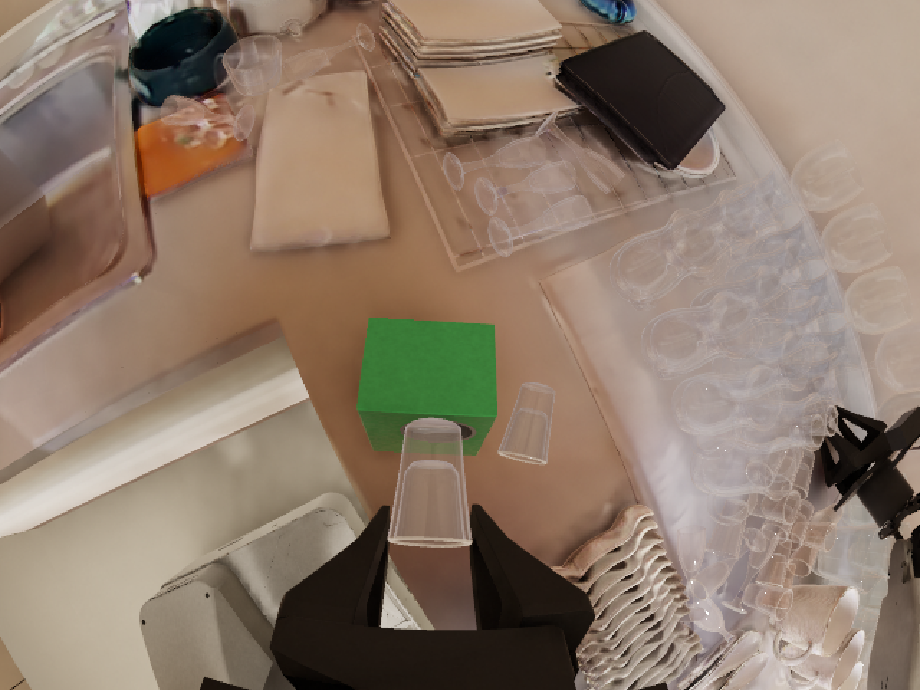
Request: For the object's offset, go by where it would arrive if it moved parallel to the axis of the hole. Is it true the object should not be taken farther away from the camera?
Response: No

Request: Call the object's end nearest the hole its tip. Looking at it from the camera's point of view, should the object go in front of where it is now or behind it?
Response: behind

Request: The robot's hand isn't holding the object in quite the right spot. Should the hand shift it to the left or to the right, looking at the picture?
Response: It should shift it to the right.

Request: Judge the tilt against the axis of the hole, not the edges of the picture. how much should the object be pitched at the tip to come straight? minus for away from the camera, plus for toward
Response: +3°

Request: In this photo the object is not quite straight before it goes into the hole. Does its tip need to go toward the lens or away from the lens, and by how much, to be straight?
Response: Toward the lens, 3°
